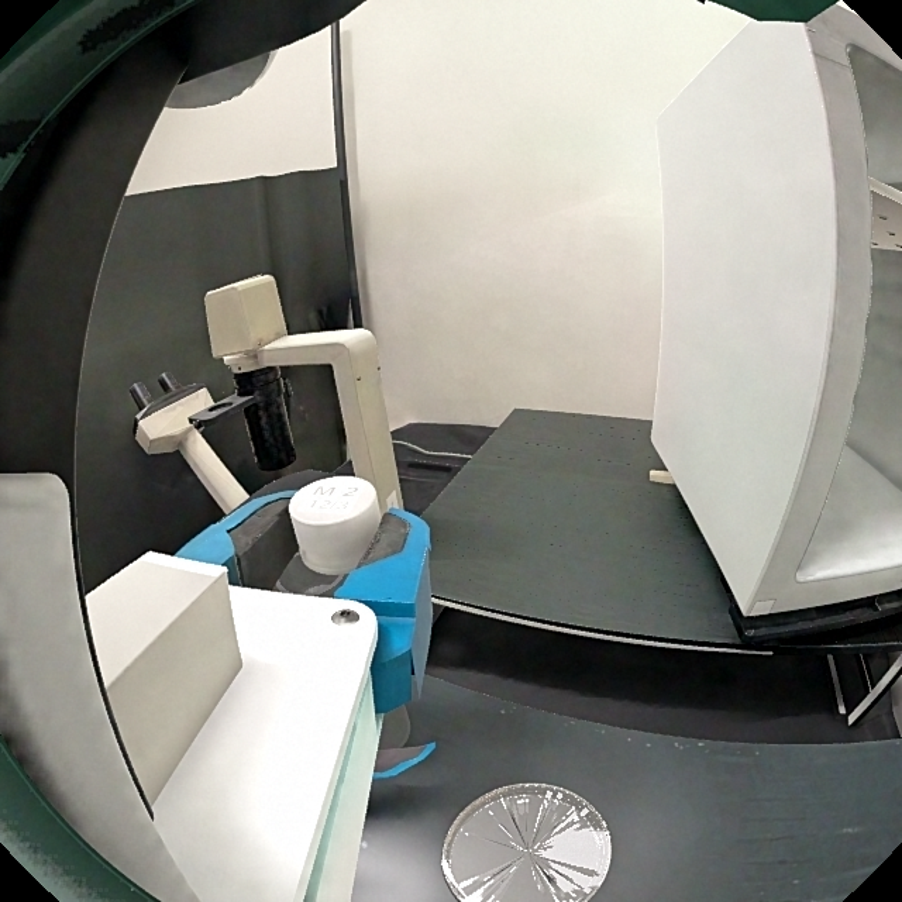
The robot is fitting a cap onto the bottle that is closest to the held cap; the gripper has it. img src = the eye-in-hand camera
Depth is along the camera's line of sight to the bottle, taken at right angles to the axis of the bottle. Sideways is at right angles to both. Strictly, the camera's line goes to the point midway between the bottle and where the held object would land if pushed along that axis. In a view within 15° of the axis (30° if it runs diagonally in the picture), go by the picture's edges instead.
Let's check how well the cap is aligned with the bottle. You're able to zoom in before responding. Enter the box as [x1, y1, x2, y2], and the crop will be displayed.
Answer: [220, 420, 470, 670]
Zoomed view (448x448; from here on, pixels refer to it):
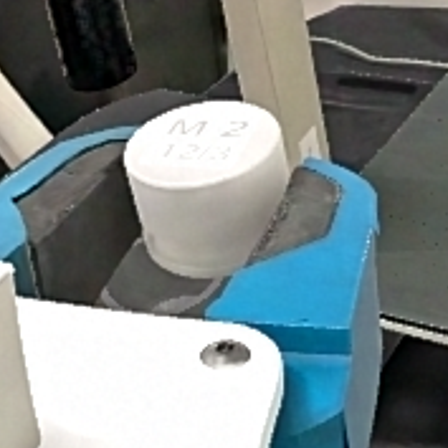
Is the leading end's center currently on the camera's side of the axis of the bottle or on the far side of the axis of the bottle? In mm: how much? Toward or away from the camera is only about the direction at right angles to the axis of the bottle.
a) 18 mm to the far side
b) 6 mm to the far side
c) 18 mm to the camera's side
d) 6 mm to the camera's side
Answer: b
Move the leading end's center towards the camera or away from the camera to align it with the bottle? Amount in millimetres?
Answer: 6 mm towards
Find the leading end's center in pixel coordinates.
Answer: (221, 225)
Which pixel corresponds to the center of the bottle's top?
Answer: (162, 271)
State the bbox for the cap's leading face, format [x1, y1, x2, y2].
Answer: [146, 181, 298, 278]
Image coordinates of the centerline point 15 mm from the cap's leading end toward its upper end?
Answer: (210, 179)
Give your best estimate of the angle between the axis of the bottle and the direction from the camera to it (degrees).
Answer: 52
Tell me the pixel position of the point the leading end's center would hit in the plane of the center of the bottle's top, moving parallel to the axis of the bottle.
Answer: (225, 239)
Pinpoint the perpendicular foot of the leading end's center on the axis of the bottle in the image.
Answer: (157, 257)
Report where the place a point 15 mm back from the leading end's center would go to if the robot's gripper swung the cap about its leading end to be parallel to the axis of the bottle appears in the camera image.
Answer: (209, 178)
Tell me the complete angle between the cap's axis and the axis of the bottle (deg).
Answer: 1
